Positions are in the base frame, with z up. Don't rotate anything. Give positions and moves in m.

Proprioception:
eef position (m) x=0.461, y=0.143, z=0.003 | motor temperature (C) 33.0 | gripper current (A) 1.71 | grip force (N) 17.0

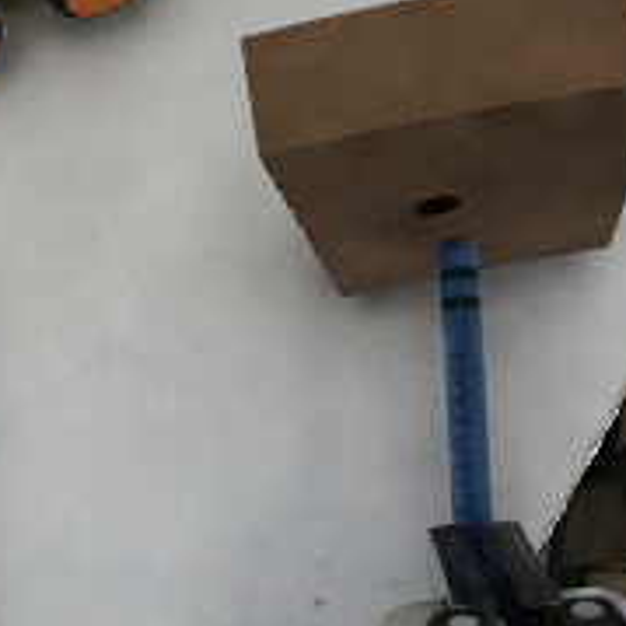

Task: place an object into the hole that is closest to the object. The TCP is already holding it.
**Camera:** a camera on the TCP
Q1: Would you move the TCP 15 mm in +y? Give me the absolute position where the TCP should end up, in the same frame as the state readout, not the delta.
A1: x=0.461, y=0.158, z=0.003
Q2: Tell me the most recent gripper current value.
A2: 1.71 A
